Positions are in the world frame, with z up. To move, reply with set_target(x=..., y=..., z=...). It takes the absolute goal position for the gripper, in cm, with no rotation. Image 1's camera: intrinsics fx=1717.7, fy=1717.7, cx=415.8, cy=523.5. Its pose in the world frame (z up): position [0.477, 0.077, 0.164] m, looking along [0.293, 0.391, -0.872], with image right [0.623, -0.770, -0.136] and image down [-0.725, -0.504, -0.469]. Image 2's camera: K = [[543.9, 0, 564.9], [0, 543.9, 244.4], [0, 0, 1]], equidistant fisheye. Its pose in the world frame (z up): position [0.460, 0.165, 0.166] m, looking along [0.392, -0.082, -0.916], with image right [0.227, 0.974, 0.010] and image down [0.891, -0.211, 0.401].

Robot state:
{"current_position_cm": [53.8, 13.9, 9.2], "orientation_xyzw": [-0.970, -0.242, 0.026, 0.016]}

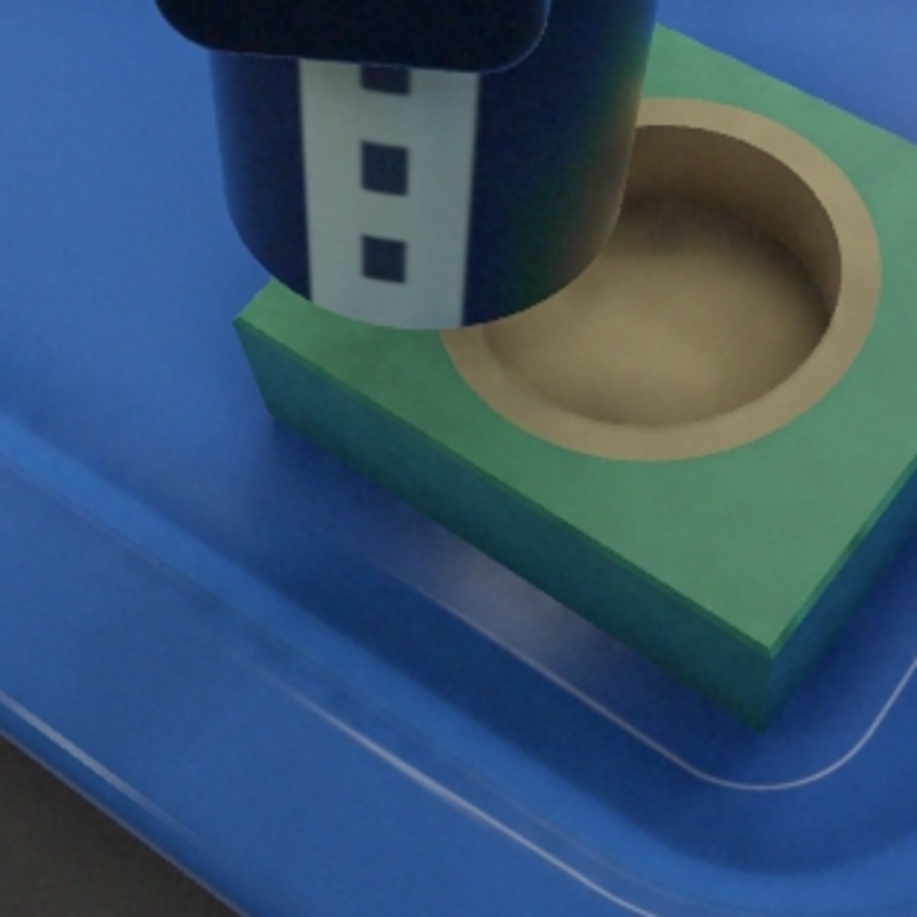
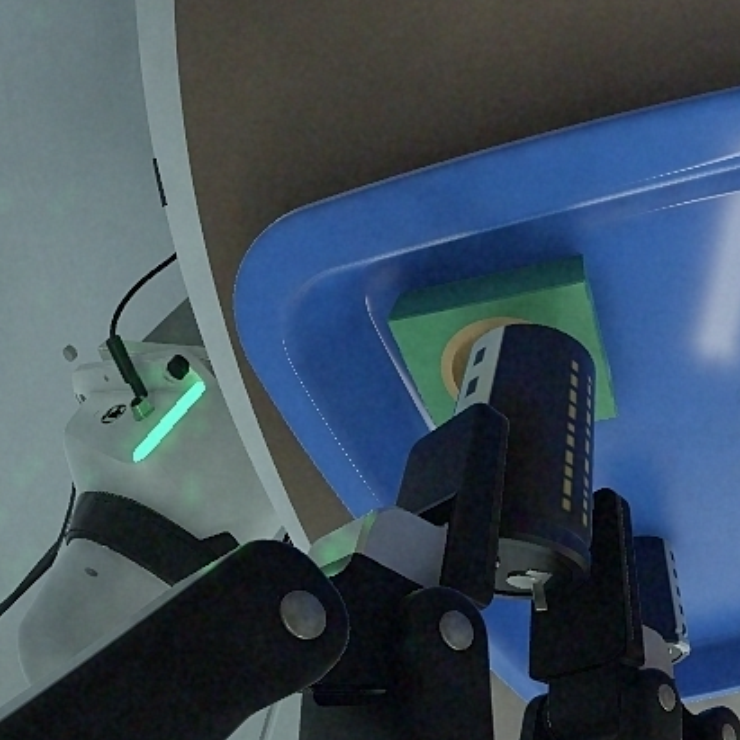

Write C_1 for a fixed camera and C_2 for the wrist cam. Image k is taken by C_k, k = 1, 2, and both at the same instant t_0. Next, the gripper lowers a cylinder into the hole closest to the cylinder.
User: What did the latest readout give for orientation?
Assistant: [-0.970, -0.242, 0.026, 0.016]
